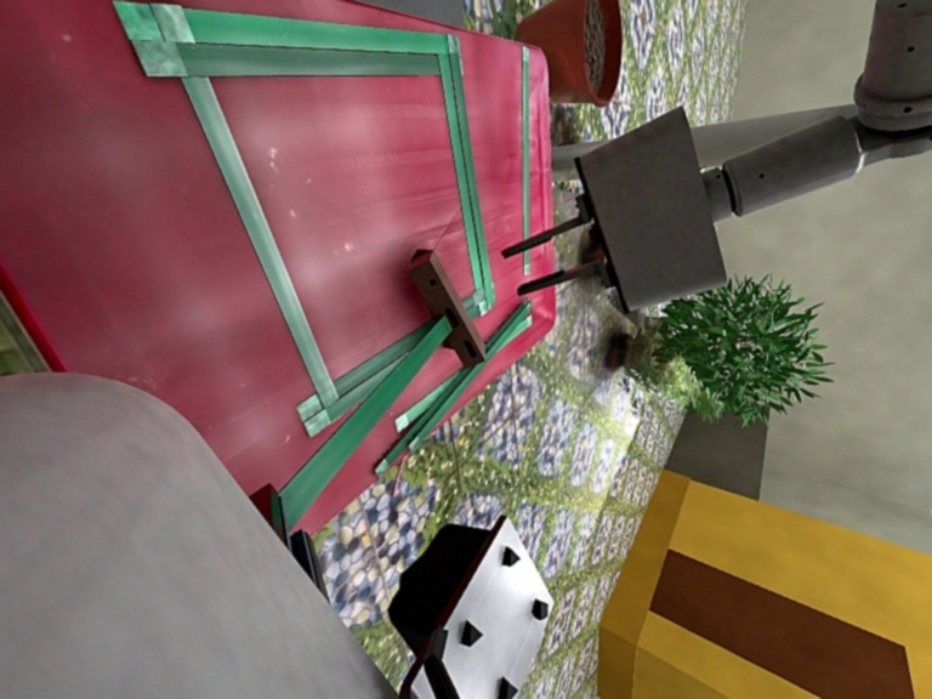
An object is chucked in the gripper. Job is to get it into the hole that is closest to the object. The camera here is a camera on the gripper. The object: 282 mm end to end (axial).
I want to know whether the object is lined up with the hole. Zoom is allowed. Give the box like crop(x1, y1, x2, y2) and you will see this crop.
crop(390, 240, 520, 370)
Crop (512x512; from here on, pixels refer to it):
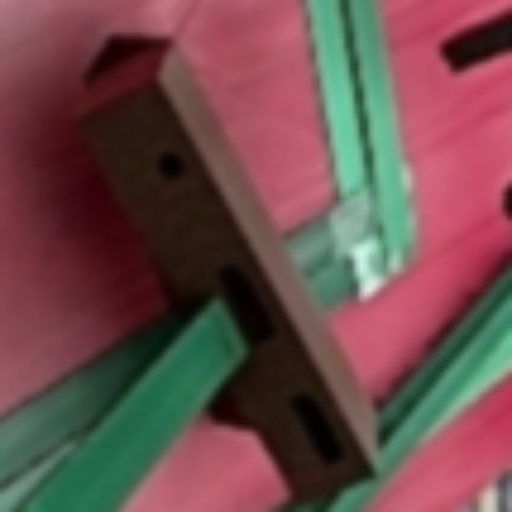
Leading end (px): (232, 324)
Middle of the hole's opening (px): (247, 302)
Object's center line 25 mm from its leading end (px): (198, 363)
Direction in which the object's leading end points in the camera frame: [0.26, -0.40, 0.88]
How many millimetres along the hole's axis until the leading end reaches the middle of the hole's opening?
Unclear at this size: roughly 0 to 8 mm. A closer look would settle it.
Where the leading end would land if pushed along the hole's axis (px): (232, 320)
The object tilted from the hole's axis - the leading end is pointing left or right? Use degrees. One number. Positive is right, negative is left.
14
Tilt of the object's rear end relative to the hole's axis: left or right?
Left
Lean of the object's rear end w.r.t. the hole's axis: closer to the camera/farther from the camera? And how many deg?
1° closer
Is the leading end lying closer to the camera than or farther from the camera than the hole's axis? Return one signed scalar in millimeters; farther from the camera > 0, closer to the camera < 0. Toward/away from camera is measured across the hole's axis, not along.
5.2
